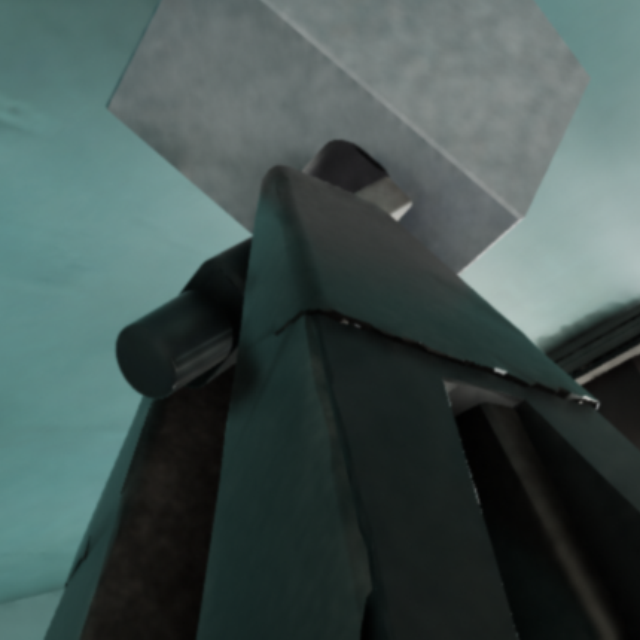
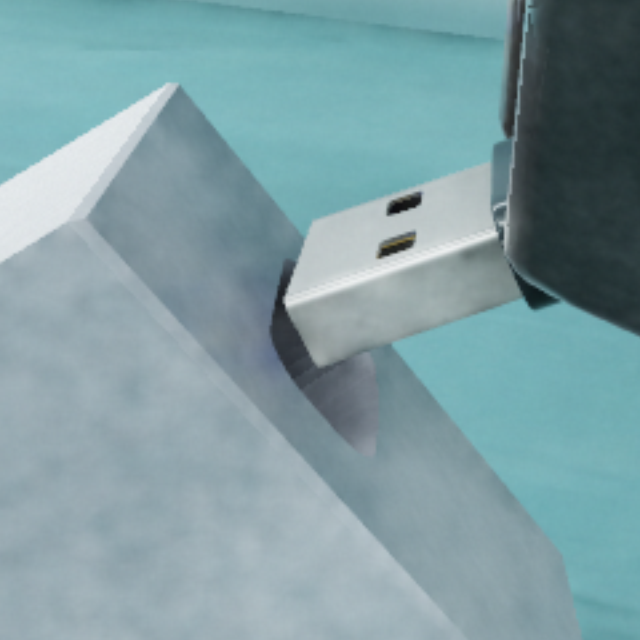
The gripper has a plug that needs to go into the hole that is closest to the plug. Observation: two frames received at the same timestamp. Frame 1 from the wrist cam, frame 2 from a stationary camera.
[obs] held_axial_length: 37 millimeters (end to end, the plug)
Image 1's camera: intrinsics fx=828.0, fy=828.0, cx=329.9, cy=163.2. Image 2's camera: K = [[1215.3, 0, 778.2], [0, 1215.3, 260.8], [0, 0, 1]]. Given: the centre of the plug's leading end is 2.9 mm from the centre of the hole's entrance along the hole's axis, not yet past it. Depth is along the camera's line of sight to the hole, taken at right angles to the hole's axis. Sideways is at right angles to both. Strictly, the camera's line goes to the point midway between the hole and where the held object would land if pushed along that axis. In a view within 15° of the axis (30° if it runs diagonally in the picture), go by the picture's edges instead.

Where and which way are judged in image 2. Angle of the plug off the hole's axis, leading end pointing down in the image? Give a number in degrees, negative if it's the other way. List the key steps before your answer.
Leading end at x=316, y=289
10 mm back along its center line: x=481, y=234
If it were straight, that would be at x=463, y=197
The difference has a component of 40.7 px down in the image
At about 17.24 px/mm, that's 40.7 / 17.24 = 2.4 mm
Its rear end leans asin(2.4 / 10) = 14° that way, so its leading end points up in the image
=> -14
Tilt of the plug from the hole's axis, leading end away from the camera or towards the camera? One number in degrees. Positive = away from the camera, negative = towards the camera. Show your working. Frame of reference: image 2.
If it were straight, the plug would be seen about 76° from end-on
It's seen about 74° from end-on
Its rear end leans 76 - 74 = 2° towards the camera, so its leading end points away from the camera
=> 2
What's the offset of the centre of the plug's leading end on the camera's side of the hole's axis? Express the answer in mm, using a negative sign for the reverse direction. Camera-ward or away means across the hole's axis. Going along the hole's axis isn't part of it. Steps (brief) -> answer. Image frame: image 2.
Image 2: leading end at x=316, y=289, hole at x=329, y=353
Image 1: leading end at x=370, y=222, hole at x=332, y=199
Let g be the gap along the axis, d the offset away from image 2's camera, and s the offset downward in image 2
s ≈ -3.6 mm
In image 2 it looks 1.4 mm out along the axis: 0.96 g + 0.26 d + 0.01 s = 1.4
In image 1 it looks -0.9 mm out along the axis: 0.65 g + 0.72 d - 0.23 s = -0.9
Solving: g = 2.8 mm, d = -5.0 mm
=> 5.0
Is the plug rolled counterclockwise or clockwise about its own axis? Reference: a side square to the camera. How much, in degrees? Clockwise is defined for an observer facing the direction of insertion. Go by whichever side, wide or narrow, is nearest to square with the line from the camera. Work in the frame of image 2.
counterclockwise, 21°
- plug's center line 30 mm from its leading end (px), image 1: x=200, y=327
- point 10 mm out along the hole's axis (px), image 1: x=294, y=244
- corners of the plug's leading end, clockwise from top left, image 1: x=386, y=174, x=413, y=203, x=355, y=267, x=329, y=239
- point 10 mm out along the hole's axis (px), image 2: x=465, y=267
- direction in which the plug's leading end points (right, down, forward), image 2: [-0.94, 0.32, -0.07]
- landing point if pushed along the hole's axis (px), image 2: x=273, y=316
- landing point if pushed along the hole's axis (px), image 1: x=379, y=209
